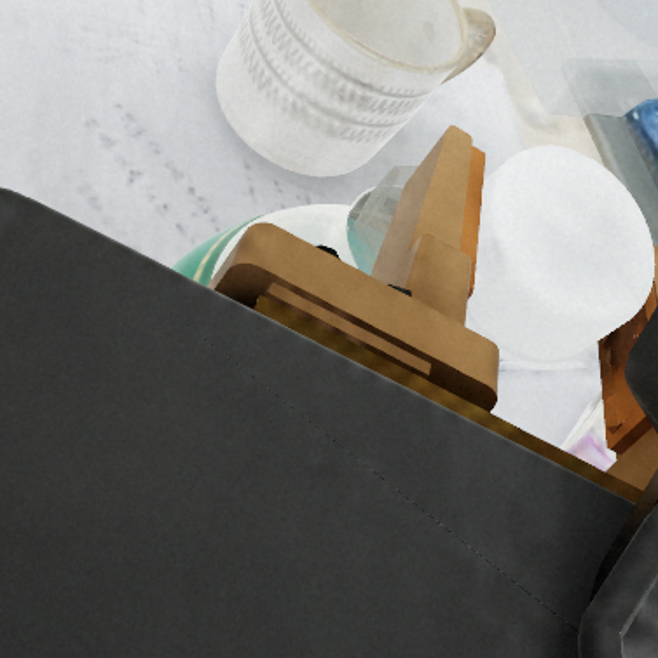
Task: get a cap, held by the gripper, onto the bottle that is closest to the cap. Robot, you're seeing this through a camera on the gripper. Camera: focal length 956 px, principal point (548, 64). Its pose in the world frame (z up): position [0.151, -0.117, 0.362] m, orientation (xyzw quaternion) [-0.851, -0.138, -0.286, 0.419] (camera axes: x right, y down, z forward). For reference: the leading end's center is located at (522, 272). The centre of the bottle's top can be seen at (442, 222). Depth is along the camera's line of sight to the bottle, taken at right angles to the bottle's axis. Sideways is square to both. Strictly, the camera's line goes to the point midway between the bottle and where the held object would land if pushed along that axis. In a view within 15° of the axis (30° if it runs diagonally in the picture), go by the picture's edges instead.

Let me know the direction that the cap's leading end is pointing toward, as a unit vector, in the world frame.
[0.06, 0.19, -0.98]
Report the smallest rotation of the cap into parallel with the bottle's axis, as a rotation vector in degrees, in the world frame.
[-11, 4, 0]
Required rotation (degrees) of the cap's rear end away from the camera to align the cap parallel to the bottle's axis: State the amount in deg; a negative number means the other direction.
11
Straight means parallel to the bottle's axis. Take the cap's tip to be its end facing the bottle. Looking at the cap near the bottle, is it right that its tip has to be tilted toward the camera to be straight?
Yes
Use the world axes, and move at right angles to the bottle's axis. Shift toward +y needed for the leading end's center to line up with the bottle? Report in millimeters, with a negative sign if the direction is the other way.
11.1
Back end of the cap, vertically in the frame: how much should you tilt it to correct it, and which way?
2°, up
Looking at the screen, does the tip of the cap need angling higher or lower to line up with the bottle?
Lower
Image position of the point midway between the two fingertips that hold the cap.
(539, 221)
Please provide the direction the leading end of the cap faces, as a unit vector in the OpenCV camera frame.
[-0.54, 0.53, 0.65]
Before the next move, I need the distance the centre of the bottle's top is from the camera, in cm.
16.3 cm
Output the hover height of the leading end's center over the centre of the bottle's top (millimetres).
8.6 mm
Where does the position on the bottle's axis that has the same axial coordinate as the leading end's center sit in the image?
(471, 193)
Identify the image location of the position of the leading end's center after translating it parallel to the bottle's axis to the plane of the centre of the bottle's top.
(491, 300)
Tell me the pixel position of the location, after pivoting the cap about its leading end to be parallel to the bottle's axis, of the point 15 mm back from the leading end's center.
(581, 219)
